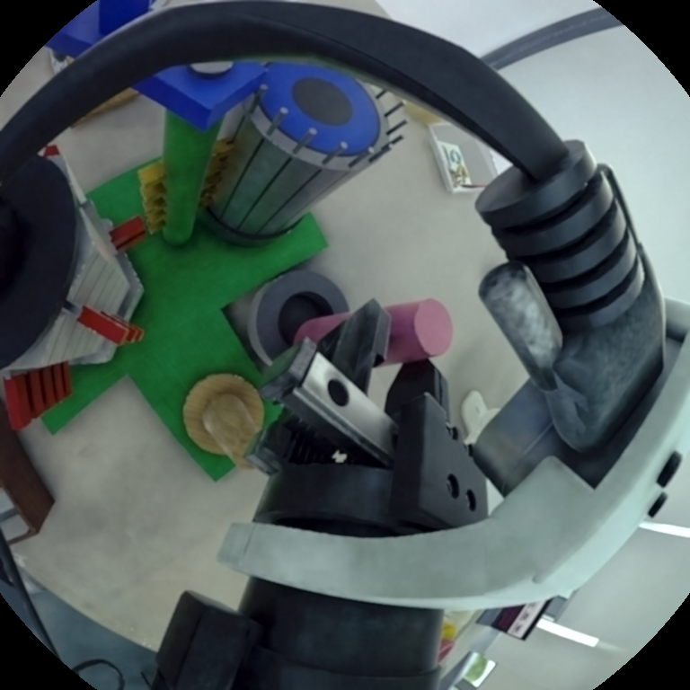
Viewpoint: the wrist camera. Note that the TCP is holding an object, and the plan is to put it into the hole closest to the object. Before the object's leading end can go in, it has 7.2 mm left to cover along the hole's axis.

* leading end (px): (321, 348)
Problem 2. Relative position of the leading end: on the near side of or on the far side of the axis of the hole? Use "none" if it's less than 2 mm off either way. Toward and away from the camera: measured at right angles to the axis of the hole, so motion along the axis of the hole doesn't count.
far side
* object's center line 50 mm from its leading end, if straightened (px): (363, 352)
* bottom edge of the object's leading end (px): (322, 378)
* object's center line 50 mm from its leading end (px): (361, 340)
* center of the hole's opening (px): (307, 322)
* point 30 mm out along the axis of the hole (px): (328, 321)
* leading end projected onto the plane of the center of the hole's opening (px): (316, 347)
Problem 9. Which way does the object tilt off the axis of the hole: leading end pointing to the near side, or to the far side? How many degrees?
far side, 1°
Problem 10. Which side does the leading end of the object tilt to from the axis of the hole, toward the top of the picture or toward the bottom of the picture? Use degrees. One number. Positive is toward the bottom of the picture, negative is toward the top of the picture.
7
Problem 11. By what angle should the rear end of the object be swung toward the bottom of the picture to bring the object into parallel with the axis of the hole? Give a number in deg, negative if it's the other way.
7
